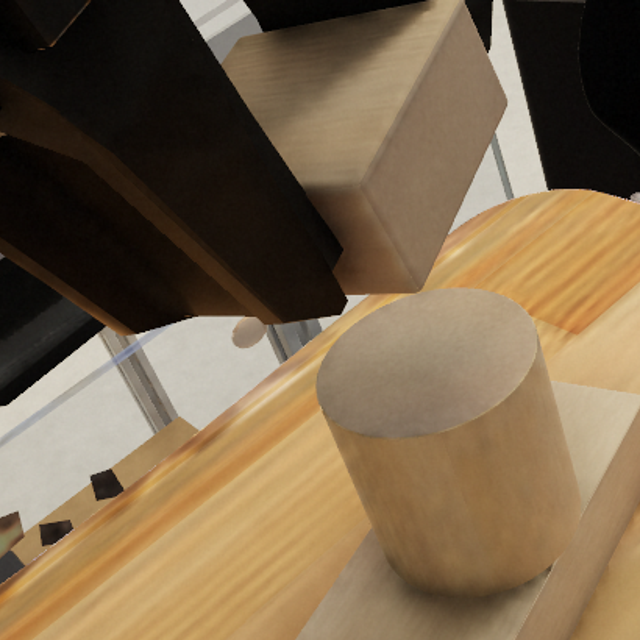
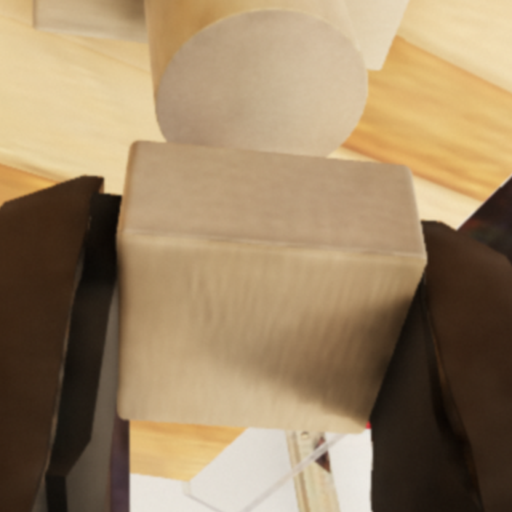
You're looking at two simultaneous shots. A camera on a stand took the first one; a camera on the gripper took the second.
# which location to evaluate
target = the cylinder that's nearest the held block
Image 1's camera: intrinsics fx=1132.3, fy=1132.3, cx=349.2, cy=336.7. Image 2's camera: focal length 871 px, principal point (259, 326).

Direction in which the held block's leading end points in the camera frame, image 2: [-0.01, -0.75, 0.66]
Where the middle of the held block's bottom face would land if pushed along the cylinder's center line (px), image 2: (229, 106)
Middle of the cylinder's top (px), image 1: (423, 357)
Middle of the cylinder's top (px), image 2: (262, 104)
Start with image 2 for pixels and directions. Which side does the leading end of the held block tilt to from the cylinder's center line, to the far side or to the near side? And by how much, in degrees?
Far side, 6°
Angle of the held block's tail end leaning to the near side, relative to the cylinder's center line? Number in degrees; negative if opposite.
6
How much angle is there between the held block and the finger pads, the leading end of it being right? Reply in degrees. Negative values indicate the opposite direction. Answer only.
0
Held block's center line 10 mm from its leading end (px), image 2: (256, 317)
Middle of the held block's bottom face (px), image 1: (348, 203)
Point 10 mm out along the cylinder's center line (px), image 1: (402, 296)
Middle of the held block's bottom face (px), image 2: (256, 254)
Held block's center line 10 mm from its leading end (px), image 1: (309, 133)
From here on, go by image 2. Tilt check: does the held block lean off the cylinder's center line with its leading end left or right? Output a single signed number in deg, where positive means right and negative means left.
7
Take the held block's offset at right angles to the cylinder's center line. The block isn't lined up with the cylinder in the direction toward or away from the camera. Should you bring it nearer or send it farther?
Farther
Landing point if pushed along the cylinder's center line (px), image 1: (413, 381)
